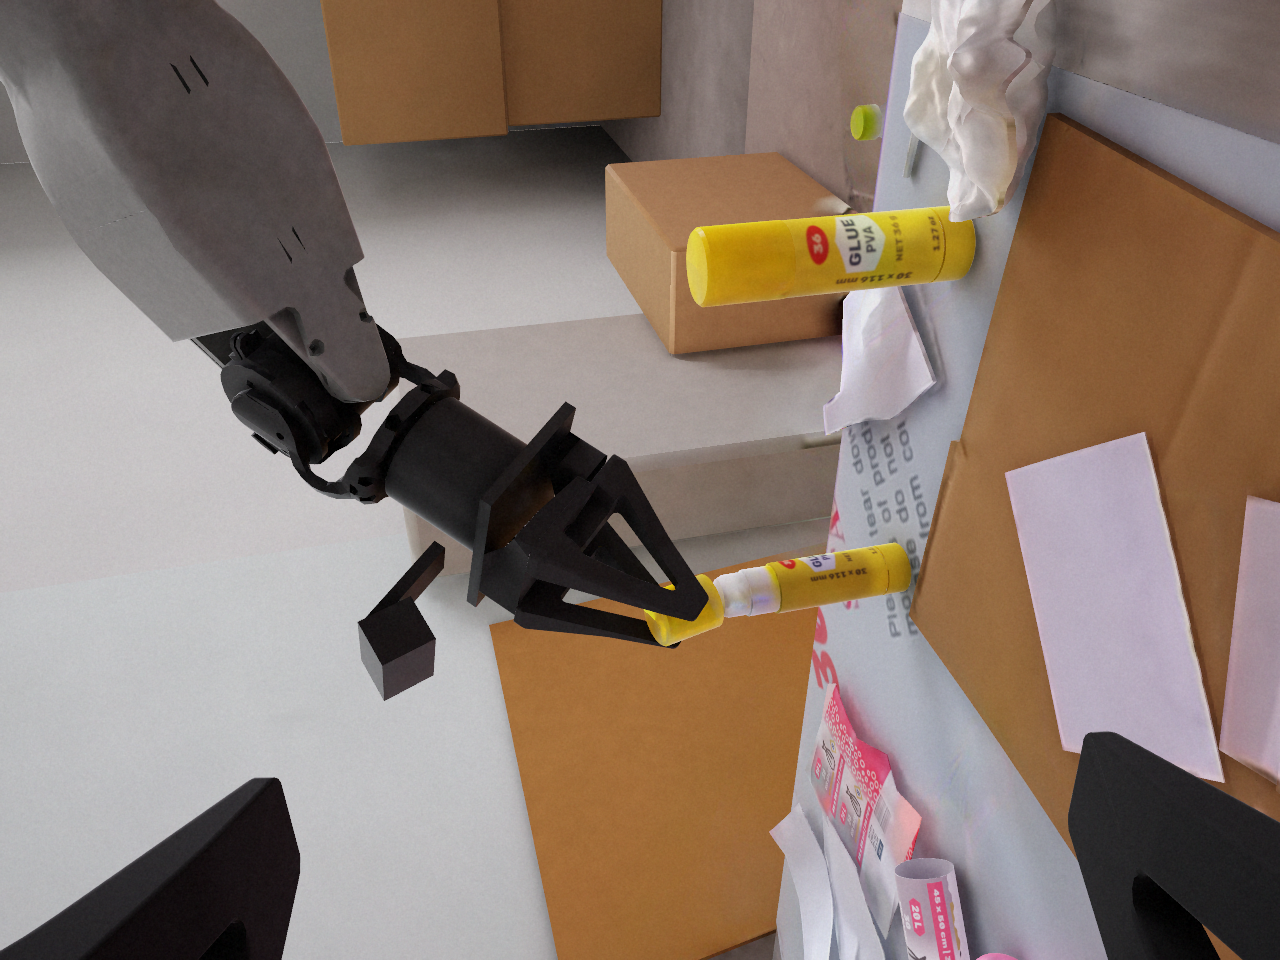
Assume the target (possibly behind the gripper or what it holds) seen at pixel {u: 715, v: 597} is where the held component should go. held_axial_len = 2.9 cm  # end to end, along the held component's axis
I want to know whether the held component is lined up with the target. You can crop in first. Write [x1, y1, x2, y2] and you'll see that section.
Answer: [650, 560, 760, 670]
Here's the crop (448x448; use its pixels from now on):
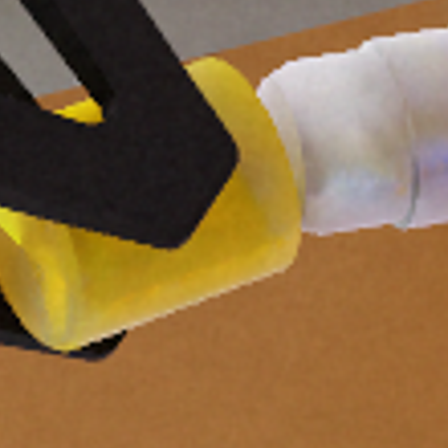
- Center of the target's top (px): (268, 154)
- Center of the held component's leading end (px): (242, 164)
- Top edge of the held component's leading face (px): (206, 58)
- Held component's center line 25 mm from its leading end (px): (52, 234)
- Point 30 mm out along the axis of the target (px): (23, 197)
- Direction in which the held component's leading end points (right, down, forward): [0.89, -0.27, 0.37]
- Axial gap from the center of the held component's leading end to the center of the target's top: 5.3 mm
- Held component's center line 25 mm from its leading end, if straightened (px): (34, 200)
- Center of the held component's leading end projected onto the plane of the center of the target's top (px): (286, 156)

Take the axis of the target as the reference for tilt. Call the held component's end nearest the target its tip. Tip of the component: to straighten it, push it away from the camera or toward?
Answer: Toward

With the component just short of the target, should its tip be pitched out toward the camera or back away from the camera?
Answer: Out toward the camera

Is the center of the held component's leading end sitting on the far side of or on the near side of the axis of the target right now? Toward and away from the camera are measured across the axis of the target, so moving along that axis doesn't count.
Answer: Near side

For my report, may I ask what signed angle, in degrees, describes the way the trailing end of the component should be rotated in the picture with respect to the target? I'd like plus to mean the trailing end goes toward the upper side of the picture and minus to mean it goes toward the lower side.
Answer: +9°

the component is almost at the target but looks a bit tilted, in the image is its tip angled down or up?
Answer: its tip is angled up.
